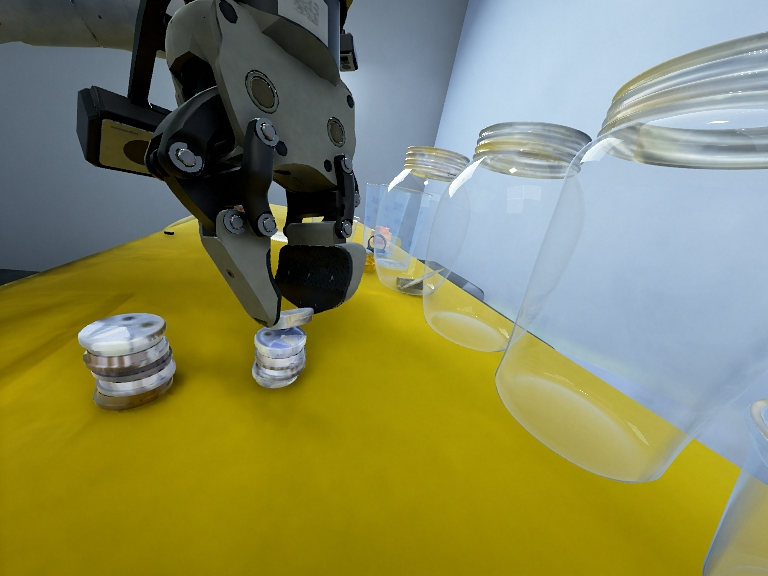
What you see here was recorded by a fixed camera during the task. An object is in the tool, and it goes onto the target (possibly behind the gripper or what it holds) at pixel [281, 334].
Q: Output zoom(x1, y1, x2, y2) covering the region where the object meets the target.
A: zoom(240, 260, 350, 370)
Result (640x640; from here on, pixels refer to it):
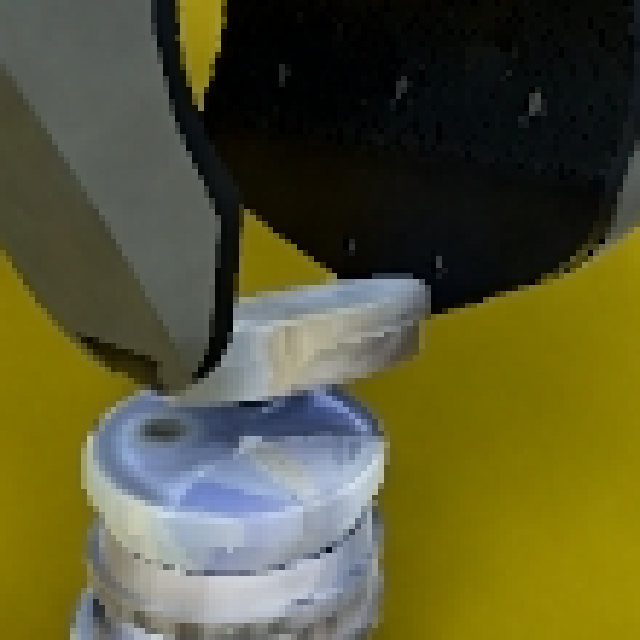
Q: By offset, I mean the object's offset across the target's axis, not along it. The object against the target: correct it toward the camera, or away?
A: toward the camera
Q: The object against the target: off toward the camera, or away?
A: away
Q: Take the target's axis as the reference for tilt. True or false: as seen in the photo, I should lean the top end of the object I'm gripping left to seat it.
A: False
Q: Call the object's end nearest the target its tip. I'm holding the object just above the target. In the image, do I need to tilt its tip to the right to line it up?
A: No
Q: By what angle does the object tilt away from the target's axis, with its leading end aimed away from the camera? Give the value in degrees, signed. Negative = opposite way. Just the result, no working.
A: -21
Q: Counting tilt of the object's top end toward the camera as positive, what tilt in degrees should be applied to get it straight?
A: 21°
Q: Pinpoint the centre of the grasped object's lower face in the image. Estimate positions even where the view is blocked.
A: (295, 371)
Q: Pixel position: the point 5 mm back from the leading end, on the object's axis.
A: (286, 320)
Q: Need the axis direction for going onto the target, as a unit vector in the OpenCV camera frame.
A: [-0.20, 0.92, 0.33]
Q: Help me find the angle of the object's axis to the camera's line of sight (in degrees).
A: 81°
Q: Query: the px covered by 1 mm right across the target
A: 11.6
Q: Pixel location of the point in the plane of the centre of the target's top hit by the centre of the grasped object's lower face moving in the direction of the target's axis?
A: (291, 416)
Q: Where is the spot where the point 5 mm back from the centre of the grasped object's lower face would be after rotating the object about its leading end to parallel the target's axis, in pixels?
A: (299, 324)
